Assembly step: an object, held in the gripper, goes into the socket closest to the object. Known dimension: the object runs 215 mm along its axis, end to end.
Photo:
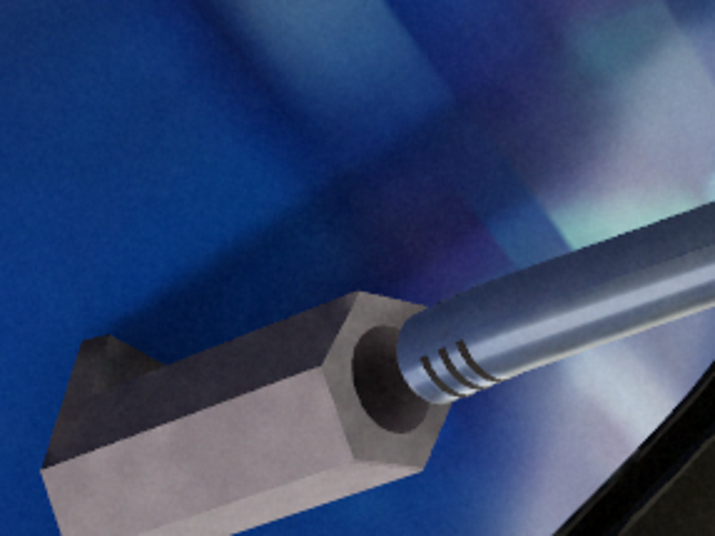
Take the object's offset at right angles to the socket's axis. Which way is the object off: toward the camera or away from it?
Toward the camera, 4.5 mm.
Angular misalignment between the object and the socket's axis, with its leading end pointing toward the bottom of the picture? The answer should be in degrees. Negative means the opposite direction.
-0.2
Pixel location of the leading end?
[424, 361]
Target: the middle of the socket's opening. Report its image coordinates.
[392, 379]
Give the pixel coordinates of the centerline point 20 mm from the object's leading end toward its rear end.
[569, 308]
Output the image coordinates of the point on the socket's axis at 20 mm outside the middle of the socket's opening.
[529, 329]
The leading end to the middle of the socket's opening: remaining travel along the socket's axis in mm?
9.3 mm
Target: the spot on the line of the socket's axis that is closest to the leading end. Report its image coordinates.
[454, 356]
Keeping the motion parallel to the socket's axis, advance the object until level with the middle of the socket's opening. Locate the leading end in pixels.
[361, 383]
